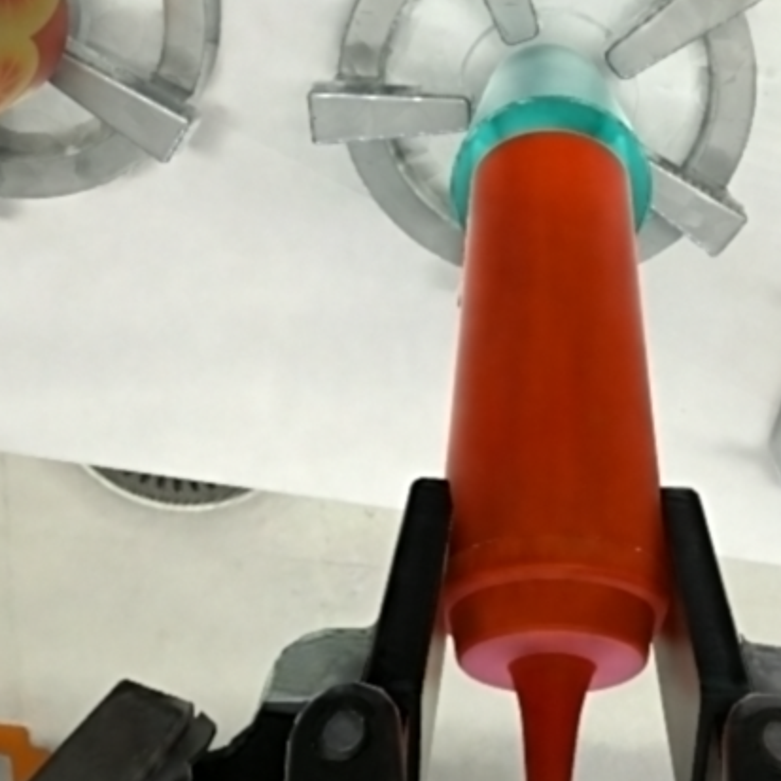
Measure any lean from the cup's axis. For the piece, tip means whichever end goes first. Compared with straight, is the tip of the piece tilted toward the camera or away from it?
The tip is tilted 22° toward the camera.
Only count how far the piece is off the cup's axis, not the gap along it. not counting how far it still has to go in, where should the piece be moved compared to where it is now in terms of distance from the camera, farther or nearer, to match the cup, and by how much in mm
farther, 7 mm
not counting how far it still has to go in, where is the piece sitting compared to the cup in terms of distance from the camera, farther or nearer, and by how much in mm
nearer, 7 mm
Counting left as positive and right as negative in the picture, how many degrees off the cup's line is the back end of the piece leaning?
2°
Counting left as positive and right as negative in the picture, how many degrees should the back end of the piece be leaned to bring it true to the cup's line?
-2°
